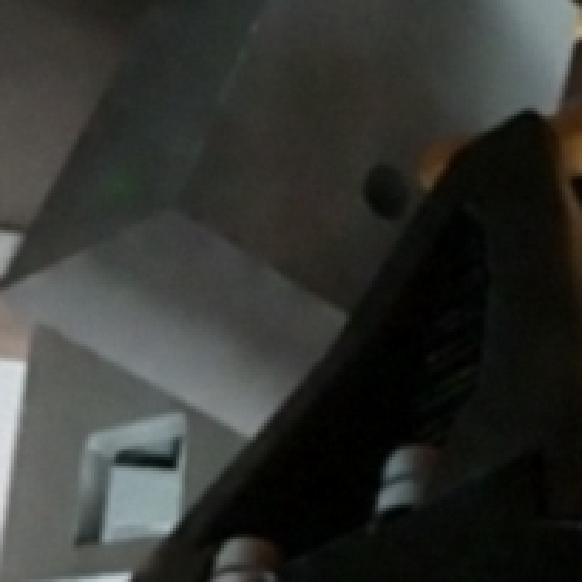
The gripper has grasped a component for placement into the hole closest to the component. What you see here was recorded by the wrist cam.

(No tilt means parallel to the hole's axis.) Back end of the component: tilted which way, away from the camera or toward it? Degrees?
Toward the camera, 2°
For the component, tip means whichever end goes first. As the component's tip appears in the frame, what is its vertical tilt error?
Tip tilted up
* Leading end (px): (435, 172)
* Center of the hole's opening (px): (387, 191)
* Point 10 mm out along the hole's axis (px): (428, 174)
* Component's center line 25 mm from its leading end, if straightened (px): (553, 124)
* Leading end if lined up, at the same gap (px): (436, 170)
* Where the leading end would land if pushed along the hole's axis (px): (385, 193)
